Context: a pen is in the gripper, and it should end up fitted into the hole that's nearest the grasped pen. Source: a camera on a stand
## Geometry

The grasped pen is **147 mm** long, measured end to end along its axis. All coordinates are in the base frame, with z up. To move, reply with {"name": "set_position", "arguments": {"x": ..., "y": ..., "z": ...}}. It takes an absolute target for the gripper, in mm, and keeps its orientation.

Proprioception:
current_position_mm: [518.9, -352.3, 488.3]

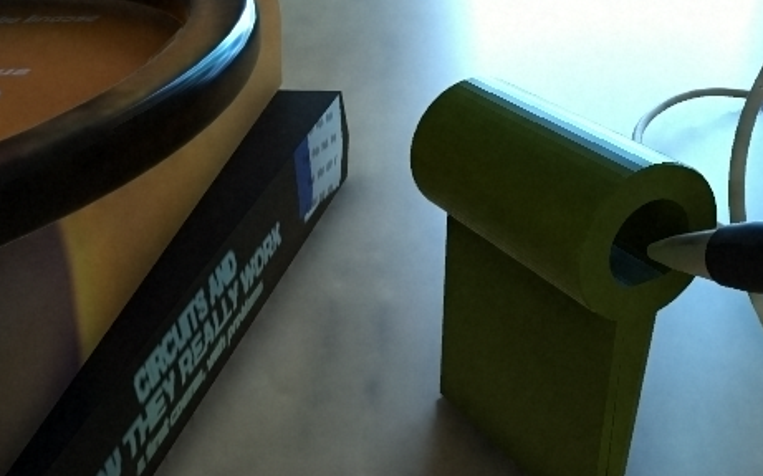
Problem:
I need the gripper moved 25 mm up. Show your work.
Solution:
Now at [518.9, -352.3, 488.3]
Move by [0.0, 0.0, 25.0]
x: 518.9 + 0.0 = 518.9
y: -352.3 + 0.0 = -352.3
z: 488.3 + 25.0 = 513.3
Answer: {"name": "set_position", "arguments": {"x": 518.9, "y": -352.3, "z": 513.3}}
